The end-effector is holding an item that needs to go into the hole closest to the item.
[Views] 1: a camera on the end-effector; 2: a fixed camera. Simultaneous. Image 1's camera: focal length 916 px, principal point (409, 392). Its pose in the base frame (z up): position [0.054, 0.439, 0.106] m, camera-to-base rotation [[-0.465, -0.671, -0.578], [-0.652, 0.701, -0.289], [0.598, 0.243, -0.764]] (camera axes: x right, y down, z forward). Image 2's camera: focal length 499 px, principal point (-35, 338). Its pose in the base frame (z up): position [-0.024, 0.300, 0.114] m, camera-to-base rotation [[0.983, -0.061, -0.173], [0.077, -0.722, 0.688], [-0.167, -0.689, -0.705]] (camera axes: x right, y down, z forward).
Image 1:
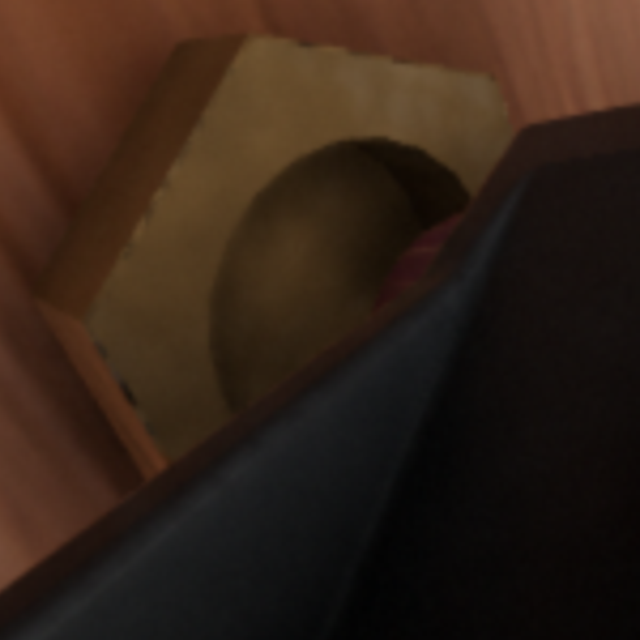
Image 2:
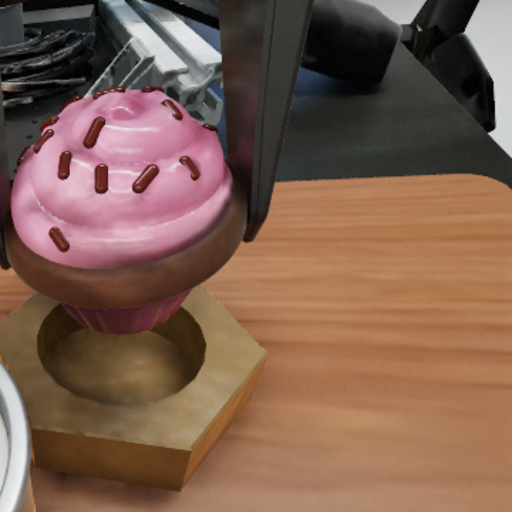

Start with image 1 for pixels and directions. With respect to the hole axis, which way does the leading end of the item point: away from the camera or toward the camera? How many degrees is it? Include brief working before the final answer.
Leading end at (452, 336)
10 mm back along its center line: (516, 357)
If it were straight, that would be at (509, 354)
The difference has a component of 8.0 px away from the camera
At about 6.35 px/mm, that's 8.0 / 6.35 = 1.3 mm
Its rear end leans asin(1.3 / 10) = 7° that way, so its leading end points toward the camera
Answer: 7° toward
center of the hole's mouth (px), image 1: (368, 314)
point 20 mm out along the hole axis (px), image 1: (465, 344)
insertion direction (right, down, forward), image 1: [-0.60, -0.24, 0.76]
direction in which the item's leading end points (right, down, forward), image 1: [-0.68, -0.27, 0.68]
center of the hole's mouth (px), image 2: (117, 339)
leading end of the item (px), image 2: (122, 293)
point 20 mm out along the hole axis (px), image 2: (121, 285)
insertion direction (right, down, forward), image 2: [0.17, 0.69, 0.71]
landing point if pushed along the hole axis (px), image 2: (119, 340)
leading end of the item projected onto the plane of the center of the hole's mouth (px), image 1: (368, 310)
